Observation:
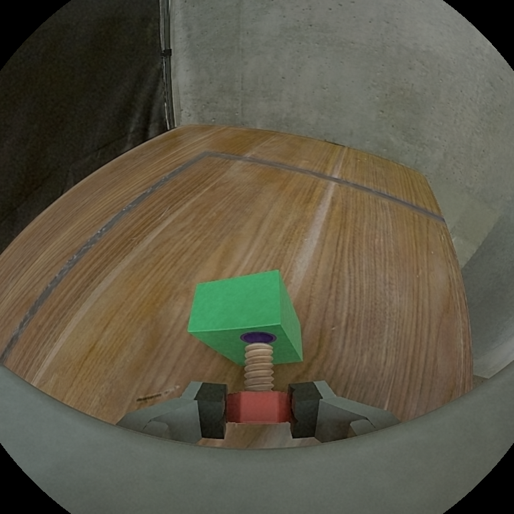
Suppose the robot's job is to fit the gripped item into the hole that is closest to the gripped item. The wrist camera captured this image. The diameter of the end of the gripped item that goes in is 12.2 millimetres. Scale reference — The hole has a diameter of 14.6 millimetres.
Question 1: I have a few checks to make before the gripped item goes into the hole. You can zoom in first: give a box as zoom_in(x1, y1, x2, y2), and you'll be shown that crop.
zoom_in(180, 270, 370, 460)
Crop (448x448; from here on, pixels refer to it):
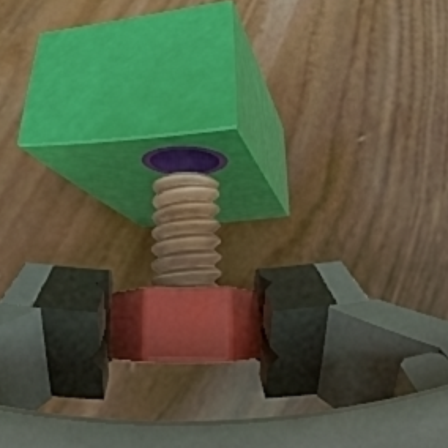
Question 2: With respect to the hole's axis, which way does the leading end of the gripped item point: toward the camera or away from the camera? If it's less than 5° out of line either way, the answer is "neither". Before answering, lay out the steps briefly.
If it were straight, the gripped item would be seen about 72° from end-on
It's seen about 72° from end-on
Its tail end leans 72 - 72 = 0°
Answer: neither
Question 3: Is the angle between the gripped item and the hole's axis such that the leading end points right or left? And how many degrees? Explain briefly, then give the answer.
Leading end at [185, 180]
30 mm back along its center line: [186, 341]
If it were straight, that would be at [182, 341]
The difference has a component of 4.8 px right
At about 6.07 px/mm, that's 4.8 / 6.07 = 0.8 mm
Its tail end leans asin(0.8 / 30) = 2° that way, so its leading end points left
Answer: Left, 2°
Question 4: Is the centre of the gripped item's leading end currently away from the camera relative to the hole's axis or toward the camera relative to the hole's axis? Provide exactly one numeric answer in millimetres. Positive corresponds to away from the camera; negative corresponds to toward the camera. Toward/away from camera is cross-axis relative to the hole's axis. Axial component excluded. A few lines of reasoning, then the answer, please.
Leading end at [185, 180], hole at [184, 162]
Gap along the axis ≈ 7.4 mm
Pushed straight in, it lands at [186, 144]
Its miss has a component of 17.9 px toward the camera
Scale that way ≈ 1.79 px/mm
Offset = 17.9 / 1.79 = 10.0 mm
Answer: -10.0
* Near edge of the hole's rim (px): [184, 149]
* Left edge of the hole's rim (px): [149, 161]
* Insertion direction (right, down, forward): [0.02, -0.75, 0.67]
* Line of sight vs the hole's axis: 70°
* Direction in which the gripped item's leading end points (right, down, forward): [0.00, -0.75, 0.67]
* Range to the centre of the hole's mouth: 11.0 cm
